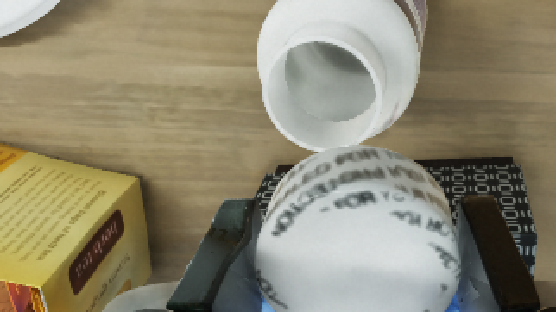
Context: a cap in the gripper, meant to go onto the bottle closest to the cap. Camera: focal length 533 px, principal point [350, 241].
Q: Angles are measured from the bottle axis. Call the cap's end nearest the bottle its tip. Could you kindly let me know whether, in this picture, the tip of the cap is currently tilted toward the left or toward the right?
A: The tip is tilted toward the left.

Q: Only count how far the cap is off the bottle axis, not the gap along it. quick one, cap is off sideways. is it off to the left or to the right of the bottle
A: to the right

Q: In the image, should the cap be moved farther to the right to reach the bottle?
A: No

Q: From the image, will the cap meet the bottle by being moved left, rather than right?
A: Yes

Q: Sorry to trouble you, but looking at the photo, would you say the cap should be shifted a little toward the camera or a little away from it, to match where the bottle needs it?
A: toward

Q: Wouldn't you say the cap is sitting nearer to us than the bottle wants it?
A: No

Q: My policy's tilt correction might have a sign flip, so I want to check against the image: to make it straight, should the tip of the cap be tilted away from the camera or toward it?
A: The tip should be tilted toward the camera.

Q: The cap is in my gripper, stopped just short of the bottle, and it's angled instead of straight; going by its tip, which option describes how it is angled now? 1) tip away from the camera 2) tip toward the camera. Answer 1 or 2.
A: 1

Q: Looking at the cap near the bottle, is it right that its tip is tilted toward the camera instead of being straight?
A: No
